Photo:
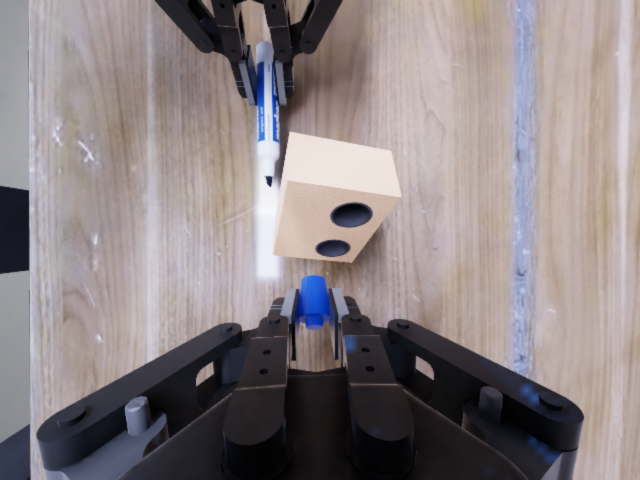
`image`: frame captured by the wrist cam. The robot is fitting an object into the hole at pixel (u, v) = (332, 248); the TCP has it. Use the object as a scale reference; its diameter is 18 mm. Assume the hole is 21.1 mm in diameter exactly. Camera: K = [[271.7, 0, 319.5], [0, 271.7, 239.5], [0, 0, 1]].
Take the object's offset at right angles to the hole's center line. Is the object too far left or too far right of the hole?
left
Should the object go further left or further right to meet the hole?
right
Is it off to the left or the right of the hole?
left
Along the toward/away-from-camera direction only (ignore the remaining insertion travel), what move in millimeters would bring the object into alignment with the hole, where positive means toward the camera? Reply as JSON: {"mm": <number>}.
{"mm": -6.9}
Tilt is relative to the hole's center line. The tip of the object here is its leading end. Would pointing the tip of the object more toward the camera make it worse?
No
